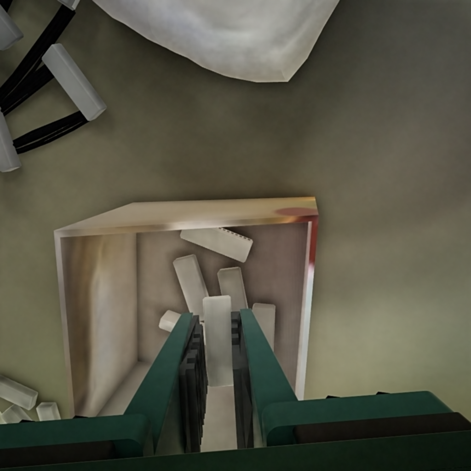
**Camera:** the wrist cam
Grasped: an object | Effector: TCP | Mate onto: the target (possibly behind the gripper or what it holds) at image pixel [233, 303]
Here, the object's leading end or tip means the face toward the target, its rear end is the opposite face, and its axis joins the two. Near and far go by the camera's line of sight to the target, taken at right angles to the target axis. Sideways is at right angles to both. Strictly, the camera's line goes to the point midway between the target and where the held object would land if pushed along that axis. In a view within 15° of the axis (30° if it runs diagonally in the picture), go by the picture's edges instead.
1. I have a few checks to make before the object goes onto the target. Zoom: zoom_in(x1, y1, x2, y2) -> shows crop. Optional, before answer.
zoom_in(110, 220, 320, 430)
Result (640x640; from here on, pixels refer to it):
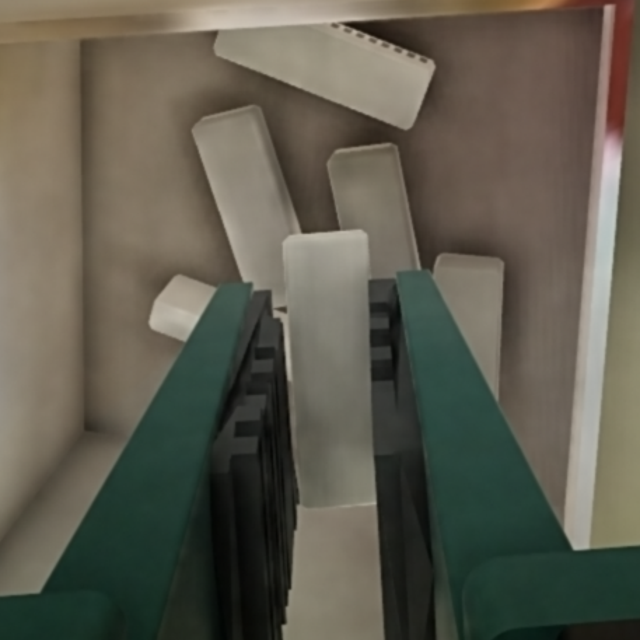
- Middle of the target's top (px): (377, 254)
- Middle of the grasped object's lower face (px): (335, 362)
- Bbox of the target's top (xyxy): [324, 151, 429, 352]
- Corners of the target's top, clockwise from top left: (324, 160), (391, 151), (429, 346), (364, 352)
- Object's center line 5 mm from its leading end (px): (334, 368)
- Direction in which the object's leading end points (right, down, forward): [-0.01, 0.12, 0.99]
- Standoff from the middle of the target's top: 34.2 mm
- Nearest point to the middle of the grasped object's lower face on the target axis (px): (328, 368)
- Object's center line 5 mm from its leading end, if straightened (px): (326, 383)
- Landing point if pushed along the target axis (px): (383, 249)
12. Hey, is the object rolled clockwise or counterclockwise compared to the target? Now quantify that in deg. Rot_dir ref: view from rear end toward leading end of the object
Clockwise, 5°
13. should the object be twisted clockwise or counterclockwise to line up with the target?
counterclockwise
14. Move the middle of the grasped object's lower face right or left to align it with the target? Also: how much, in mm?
Left, 0.5 mm
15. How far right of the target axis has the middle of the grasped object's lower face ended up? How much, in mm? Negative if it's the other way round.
0.5
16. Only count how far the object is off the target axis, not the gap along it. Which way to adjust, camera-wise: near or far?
Far.
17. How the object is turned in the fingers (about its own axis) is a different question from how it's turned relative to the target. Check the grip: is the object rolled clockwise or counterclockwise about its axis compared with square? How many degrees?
Counterclockwise, 1°
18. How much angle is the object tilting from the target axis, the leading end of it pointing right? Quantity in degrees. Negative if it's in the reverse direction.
-2
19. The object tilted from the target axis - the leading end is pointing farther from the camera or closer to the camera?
Farther
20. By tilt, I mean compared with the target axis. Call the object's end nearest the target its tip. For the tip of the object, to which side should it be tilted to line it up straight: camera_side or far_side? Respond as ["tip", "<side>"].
["tip", "camera_side"]
